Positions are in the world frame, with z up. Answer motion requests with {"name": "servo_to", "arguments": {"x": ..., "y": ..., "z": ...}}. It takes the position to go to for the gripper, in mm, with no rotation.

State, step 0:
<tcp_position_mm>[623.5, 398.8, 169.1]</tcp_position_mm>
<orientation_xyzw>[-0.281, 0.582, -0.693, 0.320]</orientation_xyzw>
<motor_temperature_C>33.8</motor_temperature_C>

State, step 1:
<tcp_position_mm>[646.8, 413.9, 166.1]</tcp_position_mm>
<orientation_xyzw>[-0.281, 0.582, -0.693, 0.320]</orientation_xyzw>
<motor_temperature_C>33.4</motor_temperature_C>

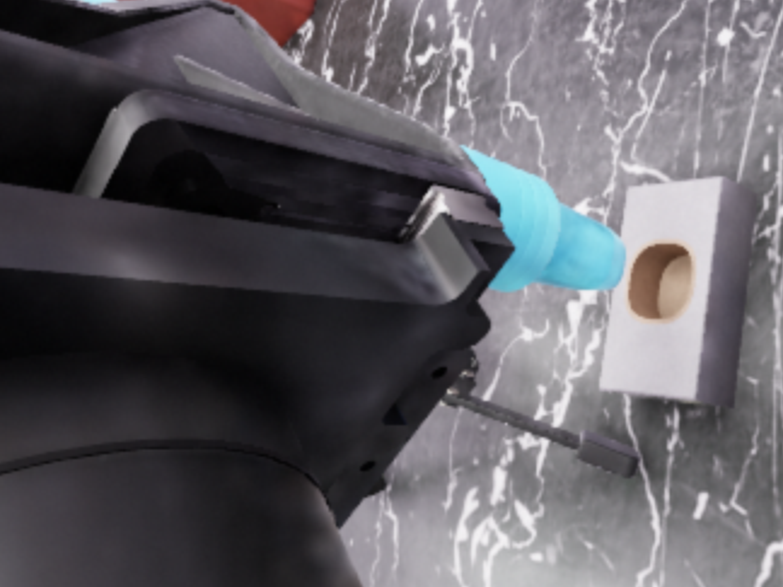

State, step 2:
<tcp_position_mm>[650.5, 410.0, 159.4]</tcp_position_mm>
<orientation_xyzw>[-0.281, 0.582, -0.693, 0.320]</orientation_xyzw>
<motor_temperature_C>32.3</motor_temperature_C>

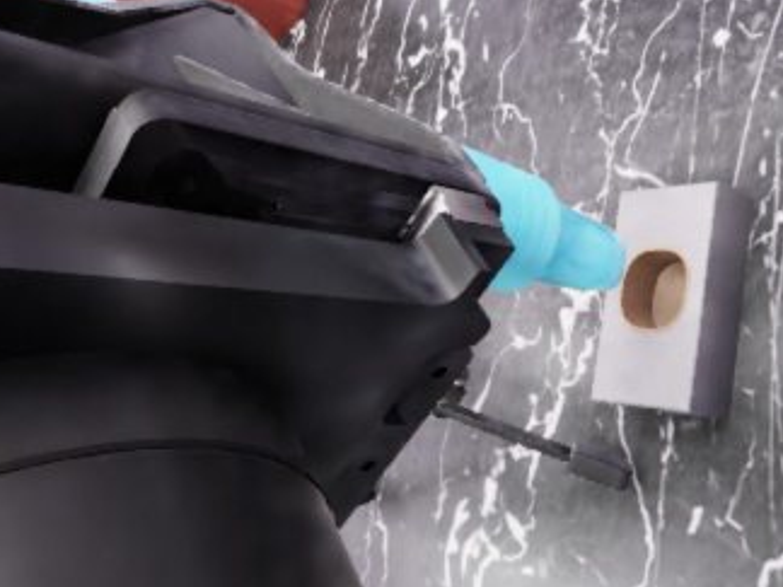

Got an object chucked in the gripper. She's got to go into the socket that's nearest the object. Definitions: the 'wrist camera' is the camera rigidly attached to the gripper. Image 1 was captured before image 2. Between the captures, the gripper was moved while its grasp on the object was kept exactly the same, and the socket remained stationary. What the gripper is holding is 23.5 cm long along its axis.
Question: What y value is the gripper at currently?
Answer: 410.0

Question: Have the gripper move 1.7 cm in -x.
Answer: {"name": "servo_to", "arguments": {"x": 633.5, "y": 410.0, "z": 159.4}}

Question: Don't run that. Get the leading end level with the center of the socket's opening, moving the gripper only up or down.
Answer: {"name": "servo_to", "arguments": {"x": 650.5, "y": 410.0, "z": 132.8}}
